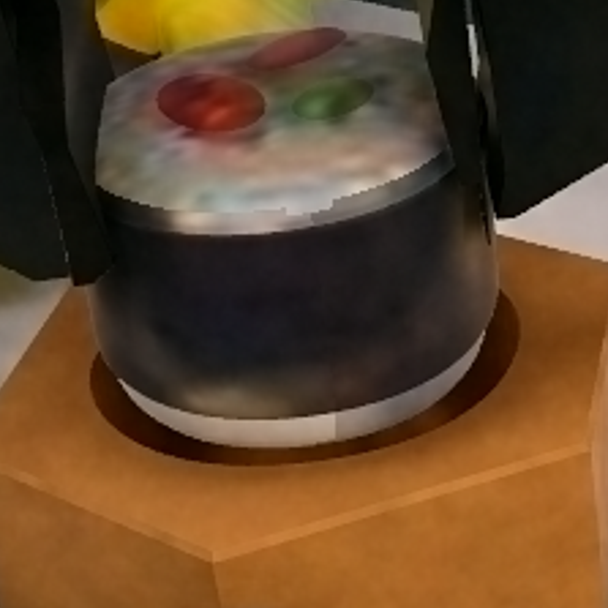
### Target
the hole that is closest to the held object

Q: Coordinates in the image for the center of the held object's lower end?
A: (301, 353)
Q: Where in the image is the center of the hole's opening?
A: (302, 351)
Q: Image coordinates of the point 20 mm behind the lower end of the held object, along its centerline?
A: (266, 143)
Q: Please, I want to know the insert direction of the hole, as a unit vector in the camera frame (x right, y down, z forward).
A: [0.13, 0.86, 0.49]
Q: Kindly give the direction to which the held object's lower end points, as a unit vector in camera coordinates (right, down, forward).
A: [0.12, 0.83, 0.55]
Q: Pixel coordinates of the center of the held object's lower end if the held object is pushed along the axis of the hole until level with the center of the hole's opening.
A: (303, 369)
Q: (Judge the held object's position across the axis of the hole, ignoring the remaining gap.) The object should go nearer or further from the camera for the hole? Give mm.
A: Further, 3.3 mm.
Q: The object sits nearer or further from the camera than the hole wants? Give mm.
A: Nearer, 3.3 mm.
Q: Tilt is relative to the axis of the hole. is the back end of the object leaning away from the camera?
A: no
